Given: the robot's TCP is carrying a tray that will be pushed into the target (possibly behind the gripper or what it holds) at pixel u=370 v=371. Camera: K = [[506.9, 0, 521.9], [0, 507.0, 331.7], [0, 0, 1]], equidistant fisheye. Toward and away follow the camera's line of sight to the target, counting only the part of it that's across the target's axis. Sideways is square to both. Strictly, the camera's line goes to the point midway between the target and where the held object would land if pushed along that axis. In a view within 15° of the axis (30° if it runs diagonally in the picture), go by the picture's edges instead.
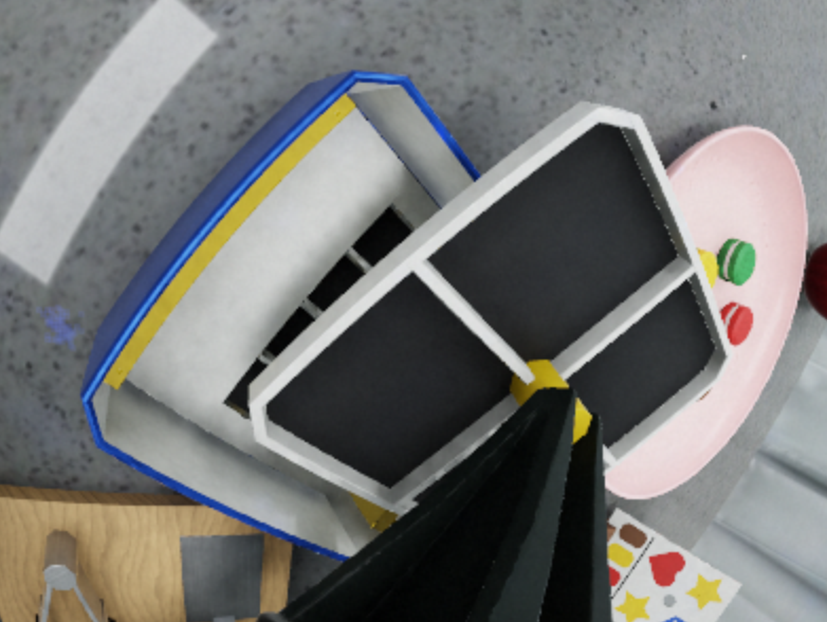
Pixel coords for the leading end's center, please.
[528, 373]

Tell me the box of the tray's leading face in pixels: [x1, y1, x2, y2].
[231, 81, 720, 536]

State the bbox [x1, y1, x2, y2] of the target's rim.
[73, 56, 584, 571]

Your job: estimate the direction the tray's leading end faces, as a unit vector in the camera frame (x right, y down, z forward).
[-0.40, -0.55, 0.74]

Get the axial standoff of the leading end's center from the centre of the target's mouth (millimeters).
21 mm

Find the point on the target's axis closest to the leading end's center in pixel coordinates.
[404, 408]

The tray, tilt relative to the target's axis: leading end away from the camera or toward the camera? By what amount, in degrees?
away, 1°

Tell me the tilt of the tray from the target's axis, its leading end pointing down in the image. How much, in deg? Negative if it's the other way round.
-16

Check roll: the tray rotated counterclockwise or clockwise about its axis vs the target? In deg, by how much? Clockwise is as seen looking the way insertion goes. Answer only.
counterclockwise, 1°

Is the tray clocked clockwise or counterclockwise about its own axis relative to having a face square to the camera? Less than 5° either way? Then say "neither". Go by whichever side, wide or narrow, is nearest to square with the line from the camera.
counterclockwise

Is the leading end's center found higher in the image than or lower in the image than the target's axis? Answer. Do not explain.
higher

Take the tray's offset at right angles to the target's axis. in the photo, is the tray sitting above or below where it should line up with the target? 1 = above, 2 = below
1

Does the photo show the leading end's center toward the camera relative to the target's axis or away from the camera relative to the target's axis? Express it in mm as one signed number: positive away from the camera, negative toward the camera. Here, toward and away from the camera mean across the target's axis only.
+26
